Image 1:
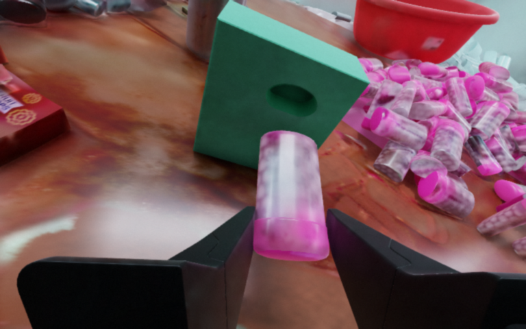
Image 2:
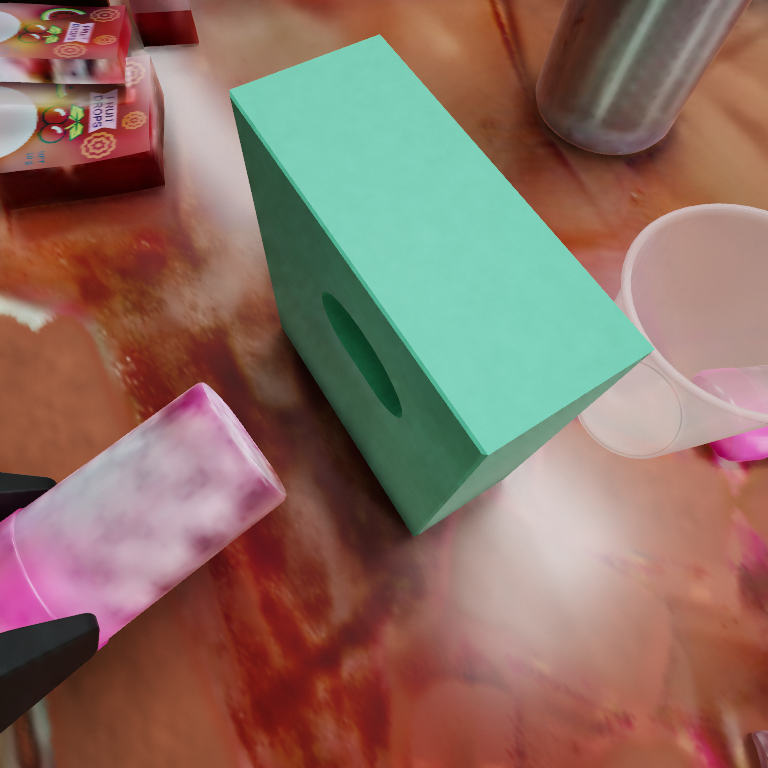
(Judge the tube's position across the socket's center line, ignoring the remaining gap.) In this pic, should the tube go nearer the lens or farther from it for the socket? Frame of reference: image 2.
Nearer
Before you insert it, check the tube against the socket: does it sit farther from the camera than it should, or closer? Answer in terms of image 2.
Farther
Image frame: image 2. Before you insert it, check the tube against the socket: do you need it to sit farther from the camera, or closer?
Closer
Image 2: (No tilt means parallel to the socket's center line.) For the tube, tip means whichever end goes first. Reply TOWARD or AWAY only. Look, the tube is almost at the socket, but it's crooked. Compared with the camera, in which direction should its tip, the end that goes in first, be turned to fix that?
AWAY
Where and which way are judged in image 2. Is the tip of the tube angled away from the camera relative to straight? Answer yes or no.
no
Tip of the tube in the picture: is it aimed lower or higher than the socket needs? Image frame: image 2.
higher
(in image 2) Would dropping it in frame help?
No
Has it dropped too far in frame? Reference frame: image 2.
Yes
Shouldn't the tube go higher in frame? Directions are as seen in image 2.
Yes
